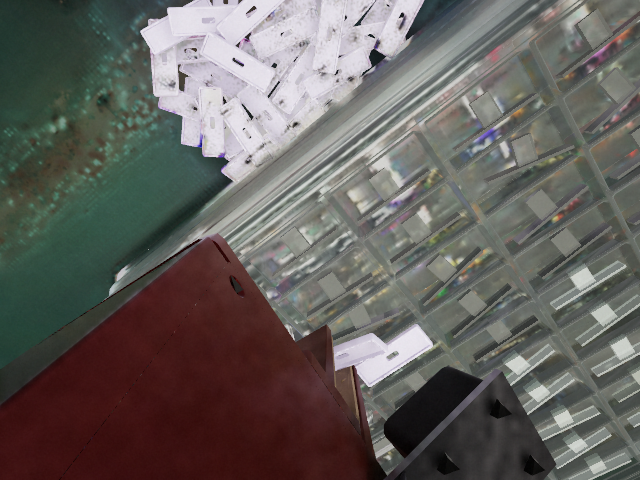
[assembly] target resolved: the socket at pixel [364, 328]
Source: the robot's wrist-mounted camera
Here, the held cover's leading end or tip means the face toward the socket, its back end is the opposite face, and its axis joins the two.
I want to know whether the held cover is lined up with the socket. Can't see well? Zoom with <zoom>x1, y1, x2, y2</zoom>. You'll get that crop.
<zoom>220, 200, 460, 440</zoom>
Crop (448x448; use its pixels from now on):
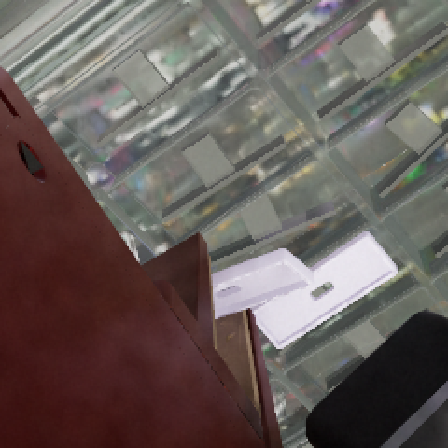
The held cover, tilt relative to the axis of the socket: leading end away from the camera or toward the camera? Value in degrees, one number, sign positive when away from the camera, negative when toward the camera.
-20
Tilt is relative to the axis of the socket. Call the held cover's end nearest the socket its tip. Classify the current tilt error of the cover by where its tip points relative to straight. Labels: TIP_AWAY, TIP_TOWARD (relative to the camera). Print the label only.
TIP_TOWARD
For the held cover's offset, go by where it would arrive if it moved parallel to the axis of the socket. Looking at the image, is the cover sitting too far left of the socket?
Yes
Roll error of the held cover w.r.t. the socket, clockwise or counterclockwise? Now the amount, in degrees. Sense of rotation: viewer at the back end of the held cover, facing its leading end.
0°
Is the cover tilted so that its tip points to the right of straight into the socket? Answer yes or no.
yes
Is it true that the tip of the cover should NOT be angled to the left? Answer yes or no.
no
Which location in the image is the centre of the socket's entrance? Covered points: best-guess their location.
(269, 240)
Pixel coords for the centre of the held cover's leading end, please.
(227, 285)
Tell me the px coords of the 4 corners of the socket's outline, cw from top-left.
(171, 258), (317, 159), (369, 221), (225, 314)
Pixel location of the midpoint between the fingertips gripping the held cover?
(182, 302)
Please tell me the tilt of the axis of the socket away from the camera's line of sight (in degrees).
36
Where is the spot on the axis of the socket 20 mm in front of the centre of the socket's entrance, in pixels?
(284, 296)
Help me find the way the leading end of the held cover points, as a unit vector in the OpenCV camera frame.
[0.03, -0.71, 0.71]
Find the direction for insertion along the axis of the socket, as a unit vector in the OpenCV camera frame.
[-0.05, -0.40, 0.92]
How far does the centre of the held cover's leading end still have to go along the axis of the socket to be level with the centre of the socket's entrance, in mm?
14.4 mm
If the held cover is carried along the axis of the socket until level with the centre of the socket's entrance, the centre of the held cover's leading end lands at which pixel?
(221, 245)
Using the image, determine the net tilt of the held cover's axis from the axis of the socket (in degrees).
22
